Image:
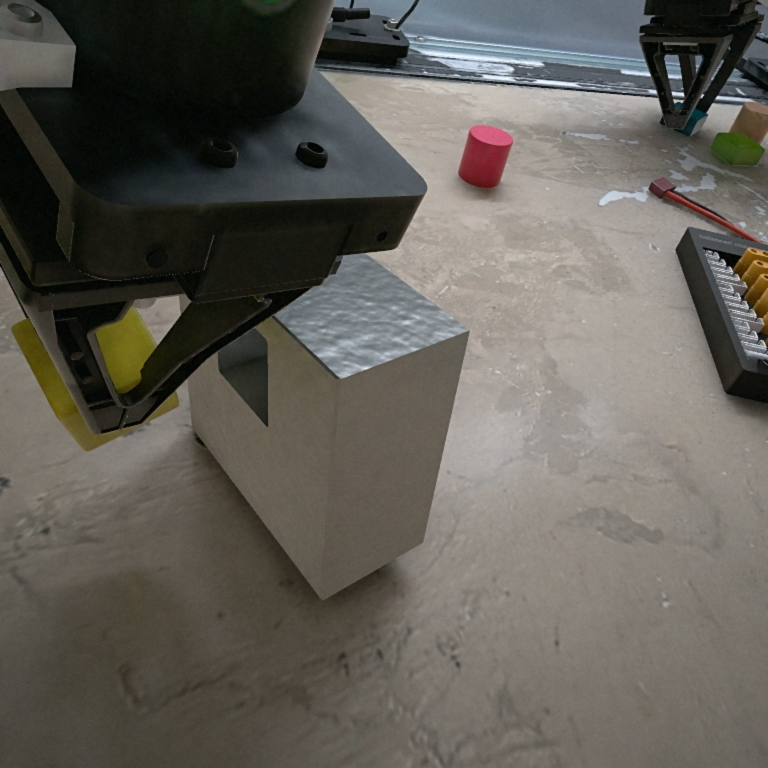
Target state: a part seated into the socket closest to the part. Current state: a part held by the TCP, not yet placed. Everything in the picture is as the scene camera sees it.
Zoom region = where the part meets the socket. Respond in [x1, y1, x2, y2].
[10, 170, 340, 500]
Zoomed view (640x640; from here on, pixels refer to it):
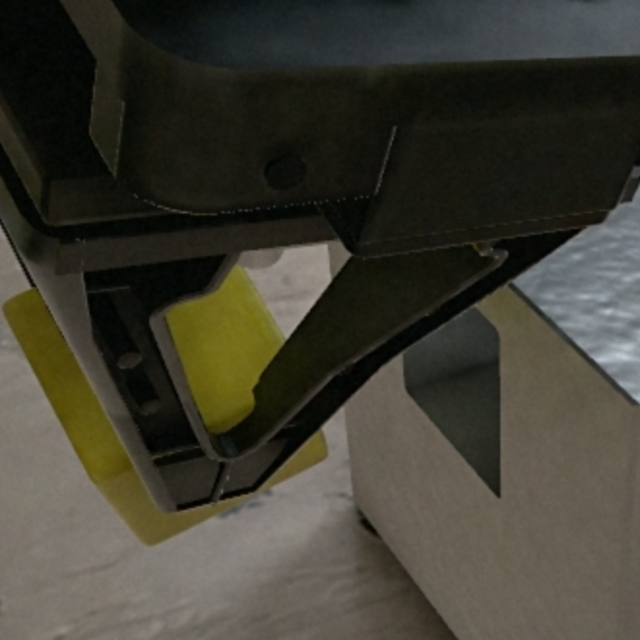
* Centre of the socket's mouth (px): (447, 363)
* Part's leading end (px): (275, 340)
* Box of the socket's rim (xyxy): [393, 224, 500, 501]
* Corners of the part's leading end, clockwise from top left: (210, 209), (310, 379), (333, 458), (245, 308)
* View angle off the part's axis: 85.1°
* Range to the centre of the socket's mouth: 20.1 cm
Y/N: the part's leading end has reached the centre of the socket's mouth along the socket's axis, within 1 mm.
No
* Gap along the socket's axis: 20 mm
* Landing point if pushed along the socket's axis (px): (402, 303)
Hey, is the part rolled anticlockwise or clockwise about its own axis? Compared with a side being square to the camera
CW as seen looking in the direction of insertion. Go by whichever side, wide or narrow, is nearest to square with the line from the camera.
Anticlockwise
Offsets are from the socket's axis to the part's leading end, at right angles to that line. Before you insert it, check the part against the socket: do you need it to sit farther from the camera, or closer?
Closer
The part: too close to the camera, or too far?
Too far
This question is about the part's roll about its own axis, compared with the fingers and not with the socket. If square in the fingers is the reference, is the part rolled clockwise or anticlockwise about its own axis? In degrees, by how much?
Clockwise, 9.8°
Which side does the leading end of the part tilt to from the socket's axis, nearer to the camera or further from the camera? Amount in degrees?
Nearer, 10.0°
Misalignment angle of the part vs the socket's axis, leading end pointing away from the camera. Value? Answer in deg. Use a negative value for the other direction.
-10.0
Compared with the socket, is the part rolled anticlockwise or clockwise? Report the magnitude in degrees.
Clockwise, 25.1°
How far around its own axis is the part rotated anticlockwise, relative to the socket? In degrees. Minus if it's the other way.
-25.1
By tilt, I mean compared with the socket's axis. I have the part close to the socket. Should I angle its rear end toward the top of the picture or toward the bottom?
Top
